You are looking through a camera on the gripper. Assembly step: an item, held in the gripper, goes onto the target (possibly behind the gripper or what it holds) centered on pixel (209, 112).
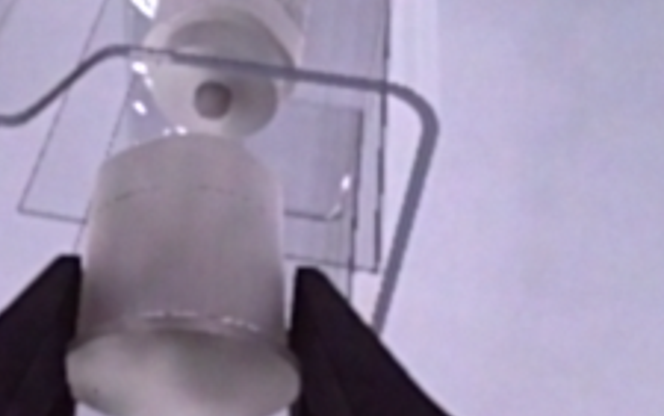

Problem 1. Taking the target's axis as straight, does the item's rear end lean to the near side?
No
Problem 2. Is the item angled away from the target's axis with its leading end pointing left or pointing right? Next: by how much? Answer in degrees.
Left, 10 deg
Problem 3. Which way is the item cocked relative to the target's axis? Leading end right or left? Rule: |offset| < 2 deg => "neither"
Left
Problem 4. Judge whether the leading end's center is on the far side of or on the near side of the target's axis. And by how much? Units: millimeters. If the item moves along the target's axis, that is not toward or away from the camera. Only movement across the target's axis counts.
Near side, 3.2 mm
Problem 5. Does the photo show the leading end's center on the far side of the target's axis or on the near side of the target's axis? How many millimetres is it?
Near side, 3.2 mm
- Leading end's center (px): (187, 189)
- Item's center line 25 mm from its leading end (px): (180, 374)
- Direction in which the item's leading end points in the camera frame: [0.06, -0.74, 0.67]
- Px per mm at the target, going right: 6.9
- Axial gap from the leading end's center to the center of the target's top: 17.6 mm
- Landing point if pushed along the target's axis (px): (210, 97)
